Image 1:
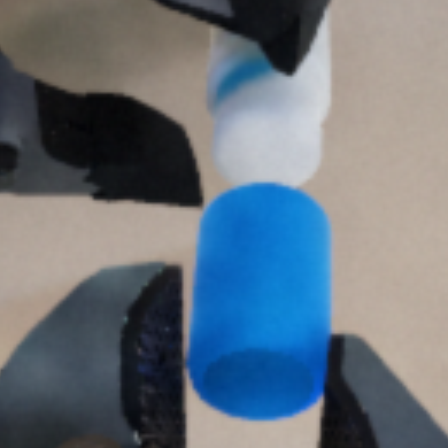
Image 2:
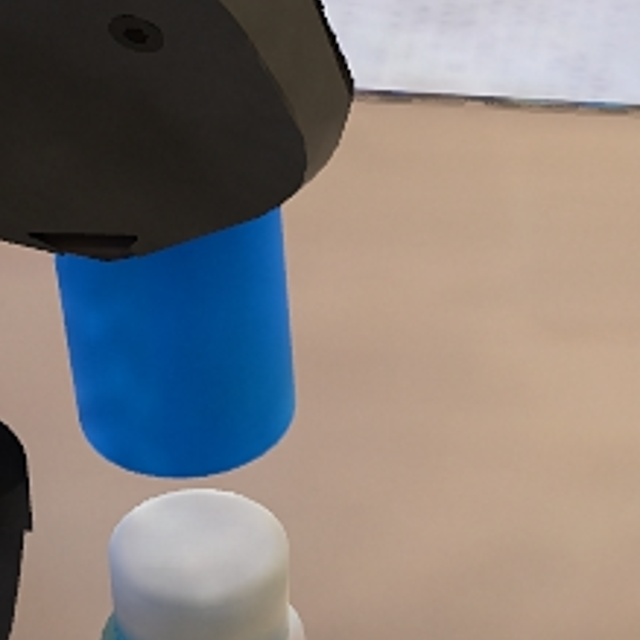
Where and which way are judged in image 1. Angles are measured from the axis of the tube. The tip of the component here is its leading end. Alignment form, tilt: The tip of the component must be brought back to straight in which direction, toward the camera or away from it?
The tip must be brought back 2.9° toward the camera.
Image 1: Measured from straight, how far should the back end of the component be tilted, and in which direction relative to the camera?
2.9°, away from the camera
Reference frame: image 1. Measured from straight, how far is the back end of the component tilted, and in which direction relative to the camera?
2.9°, toward the camera
